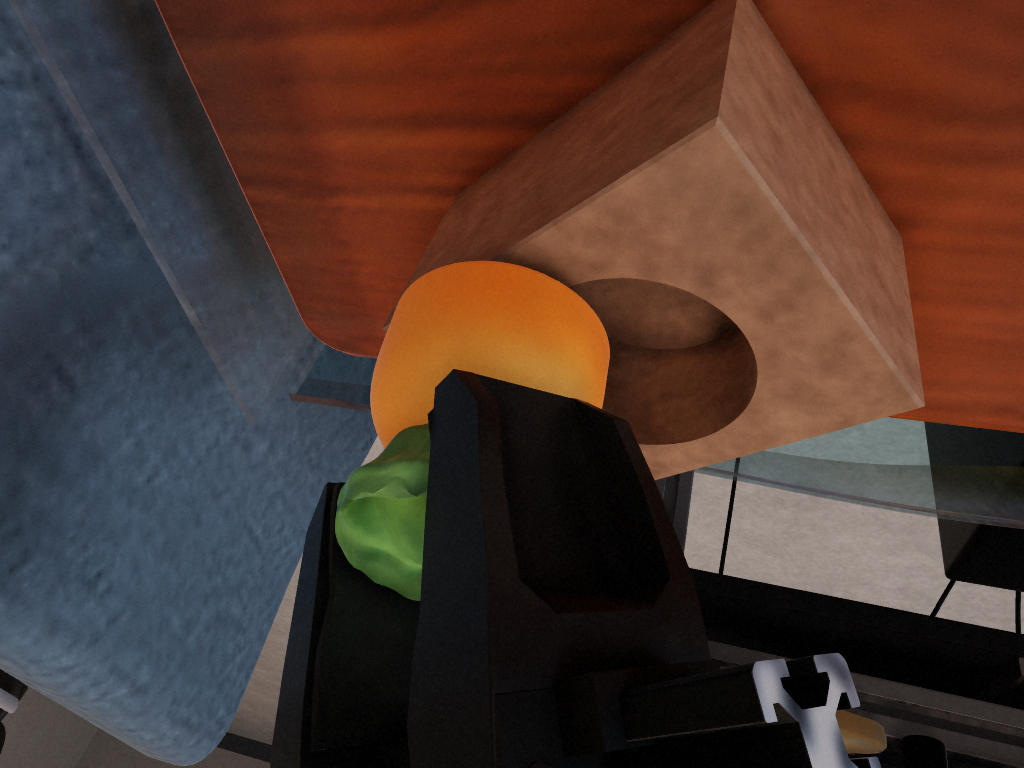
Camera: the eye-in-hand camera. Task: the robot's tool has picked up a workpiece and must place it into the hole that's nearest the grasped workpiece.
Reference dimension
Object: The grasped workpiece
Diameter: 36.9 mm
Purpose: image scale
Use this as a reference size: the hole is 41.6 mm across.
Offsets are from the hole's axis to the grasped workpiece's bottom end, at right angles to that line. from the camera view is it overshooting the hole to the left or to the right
to the left
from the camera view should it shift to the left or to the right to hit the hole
to the right
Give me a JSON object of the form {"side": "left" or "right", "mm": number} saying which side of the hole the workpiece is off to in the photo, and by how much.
{"side": "left", "mm": 23.2}
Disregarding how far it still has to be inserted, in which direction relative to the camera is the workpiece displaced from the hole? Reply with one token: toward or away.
toward
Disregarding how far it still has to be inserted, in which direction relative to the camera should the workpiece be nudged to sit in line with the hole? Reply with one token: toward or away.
away
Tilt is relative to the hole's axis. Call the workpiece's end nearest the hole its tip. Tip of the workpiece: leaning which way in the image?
Left
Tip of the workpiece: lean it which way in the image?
Right
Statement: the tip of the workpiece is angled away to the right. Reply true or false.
false
